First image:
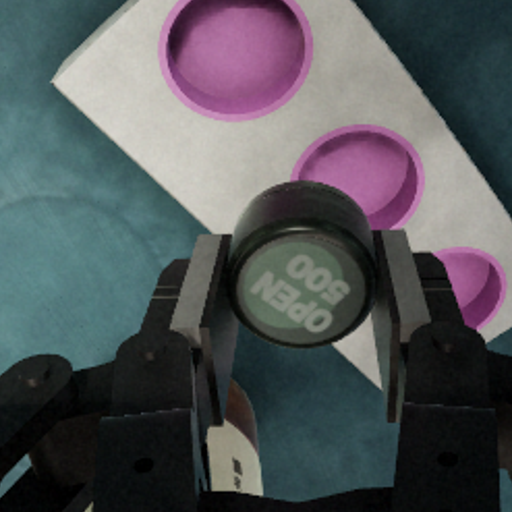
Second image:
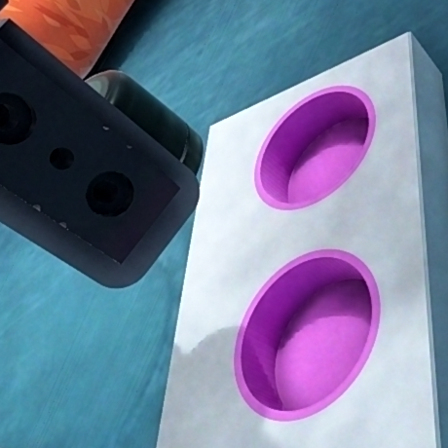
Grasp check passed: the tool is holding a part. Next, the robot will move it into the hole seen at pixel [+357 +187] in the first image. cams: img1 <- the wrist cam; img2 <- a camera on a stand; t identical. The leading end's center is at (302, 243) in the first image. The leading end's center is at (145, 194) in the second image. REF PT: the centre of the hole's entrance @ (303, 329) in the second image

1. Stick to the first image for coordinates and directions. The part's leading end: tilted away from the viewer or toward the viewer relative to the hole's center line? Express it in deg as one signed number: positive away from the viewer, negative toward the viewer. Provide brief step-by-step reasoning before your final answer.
Leading end at (302, 243)
10 mm back along its center line: (302, 267)
If it were straight, that would be at (308, 269)
The difference has a component of 3.6 px toward the viewer
At about 4.1 px/mm, that's 3.6 / 4.1 = 0.9 mm
Its tail end leans asin(0.9 / 10) = 5° that way, so its leading end points away from the viewer
Answer: 5

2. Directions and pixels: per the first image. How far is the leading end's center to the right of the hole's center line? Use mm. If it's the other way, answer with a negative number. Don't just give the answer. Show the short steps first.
Leading end at (302, 243), hole at (357, 187)
Gap along the axis ≈ 35.6 mm
Pushed straight in, it lands at (286, 169)
Its miss has a component of 62.5 px to the left
Scale that way ≈ 3.87 px/mm
Offset = 62.5 / 3.87 = 16.1 mm
Answer: -16.1

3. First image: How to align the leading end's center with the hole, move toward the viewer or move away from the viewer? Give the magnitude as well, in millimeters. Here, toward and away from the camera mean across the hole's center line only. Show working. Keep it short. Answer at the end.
The first image: leading end at (302, 243), hole at (357, 187)
The second image: leading end at (145, 194), hole at (303, 329)
Let g be the gap along the axis, d the offset away from the first image's camera, and s the offset to the right in the first image
s ≈ -16.2 mm
In the first image it looks 6.7 mm out along the axis: 0.5 g + 0.86 d + 0.08 s = 6.7
In the second image it looks 38.1 mm out along the axis: 0.7 g - 0.19 d - 0.69 s = 38.1
Solving: g = 35.4 mm, d = -11.3 mm
Answer: 11.3 mm away

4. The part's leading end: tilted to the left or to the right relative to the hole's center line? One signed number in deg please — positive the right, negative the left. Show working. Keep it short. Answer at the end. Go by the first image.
Leading end at (302, 243)
10 mm back along its center line: (302, 267)
If it were straight, that would be at (308, 269)
The difference has a component of 5.2 px to the left
At about 4.99 px/mm, that's 5.2 / 4.99 = 1.0 mm
Its tail end leans asin(1.0 / 10) = 6° that way, so its leading end points to the right
Answer: 6
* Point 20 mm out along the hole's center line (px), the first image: (372, 226)
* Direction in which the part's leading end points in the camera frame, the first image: [-0.01, -0.58, 0.82]
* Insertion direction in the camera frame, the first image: [-0.13, -0.62, 0.78]
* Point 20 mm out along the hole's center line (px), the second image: (237, 290)
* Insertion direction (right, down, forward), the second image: [0.50, 0.49, 0.71]
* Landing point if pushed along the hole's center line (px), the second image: (267, 273)
